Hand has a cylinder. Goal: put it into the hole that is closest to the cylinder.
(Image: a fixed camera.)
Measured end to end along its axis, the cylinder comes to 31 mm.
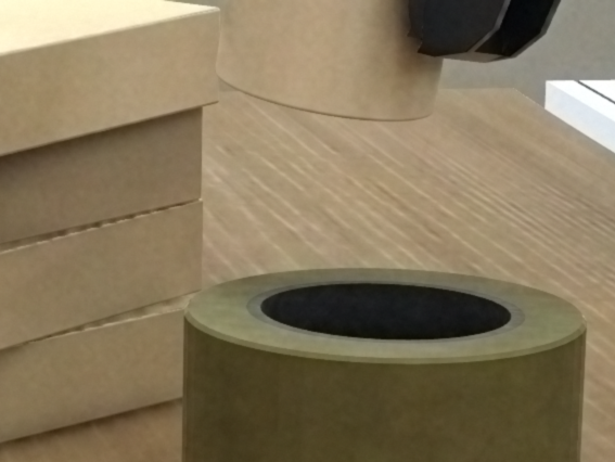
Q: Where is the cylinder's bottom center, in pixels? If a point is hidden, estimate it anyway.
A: (324, 91)
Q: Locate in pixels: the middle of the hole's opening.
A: (385, 310)
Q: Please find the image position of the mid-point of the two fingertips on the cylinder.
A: (324, 30)
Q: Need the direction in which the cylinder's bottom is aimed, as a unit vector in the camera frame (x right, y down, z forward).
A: [-0.17, 0.93, 0.31]
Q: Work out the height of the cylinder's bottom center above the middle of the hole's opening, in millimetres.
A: 27.5 mm
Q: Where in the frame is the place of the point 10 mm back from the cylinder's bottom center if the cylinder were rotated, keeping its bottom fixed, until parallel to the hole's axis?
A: (326, 14)
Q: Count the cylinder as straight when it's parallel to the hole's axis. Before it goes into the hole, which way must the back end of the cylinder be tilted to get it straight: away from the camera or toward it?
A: The back end must be tilted 2° away from the camera.
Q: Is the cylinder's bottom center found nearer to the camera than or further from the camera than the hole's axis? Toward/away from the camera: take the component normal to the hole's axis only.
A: Further
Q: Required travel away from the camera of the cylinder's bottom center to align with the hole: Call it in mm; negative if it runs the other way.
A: -5.4
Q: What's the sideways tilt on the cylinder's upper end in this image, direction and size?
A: Right, 8°
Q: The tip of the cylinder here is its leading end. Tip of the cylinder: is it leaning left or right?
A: Left.
